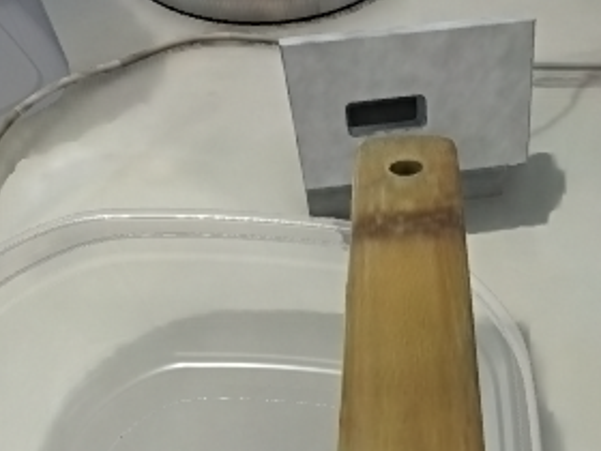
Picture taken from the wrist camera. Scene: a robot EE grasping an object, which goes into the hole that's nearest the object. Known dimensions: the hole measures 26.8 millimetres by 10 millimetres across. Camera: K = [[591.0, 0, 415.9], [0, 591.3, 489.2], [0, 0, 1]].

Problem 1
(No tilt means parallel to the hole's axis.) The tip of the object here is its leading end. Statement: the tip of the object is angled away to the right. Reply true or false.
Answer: true
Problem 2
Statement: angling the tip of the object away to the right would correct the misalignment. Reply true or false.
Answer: false
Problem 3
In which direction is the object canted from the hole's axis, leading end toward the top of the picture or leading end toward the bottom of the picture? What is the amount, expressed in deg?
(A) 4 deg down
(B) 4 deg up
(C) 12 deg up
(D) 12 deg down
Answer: C
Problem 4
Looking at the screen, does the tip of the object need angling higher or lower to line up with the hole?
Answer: Lower
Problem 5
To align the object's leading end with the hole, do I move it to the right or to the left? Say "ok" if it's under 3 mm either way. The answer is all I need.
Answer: right
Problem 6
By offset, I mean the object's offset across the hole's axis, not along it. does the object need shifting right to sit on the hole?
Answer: yes
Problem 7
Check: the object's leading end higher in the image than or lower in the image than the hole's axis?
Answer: higher
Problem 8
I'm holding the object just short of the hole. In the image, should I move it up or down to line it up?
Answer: down
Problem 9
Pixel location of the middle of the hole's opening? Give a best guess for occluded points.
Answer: (386, 116)
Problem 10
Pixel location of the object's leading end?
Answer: (405, 148)
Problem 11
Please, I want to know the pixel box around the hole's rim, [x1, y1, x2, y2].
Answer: [344, 94, 427, 138]
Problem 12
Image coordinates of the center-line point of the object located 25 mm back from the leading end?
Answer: (406, 198)
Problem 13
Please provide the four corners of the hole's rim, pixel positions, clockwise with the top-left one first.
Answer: (344, 103), (425, 94), (427, 129), (348, 138)
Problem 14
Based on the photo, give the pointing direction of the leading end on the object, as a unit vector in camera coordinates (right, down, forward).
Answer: [-0.02, -0.80, 0.60]
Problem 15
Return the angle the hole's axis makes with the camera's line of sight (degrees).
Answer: 12
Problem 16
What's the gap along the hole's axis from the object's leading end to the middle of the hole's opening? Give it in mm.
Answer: Unclear when looking along the axis: roughly 51 to 75 mm. A look from the side would settle it.
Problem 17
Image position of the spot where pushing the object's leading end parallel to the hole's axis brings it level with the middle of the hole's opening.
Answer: (375, 109)
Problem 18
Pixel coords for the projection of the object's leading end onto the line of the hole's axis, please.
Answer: (420, 156)
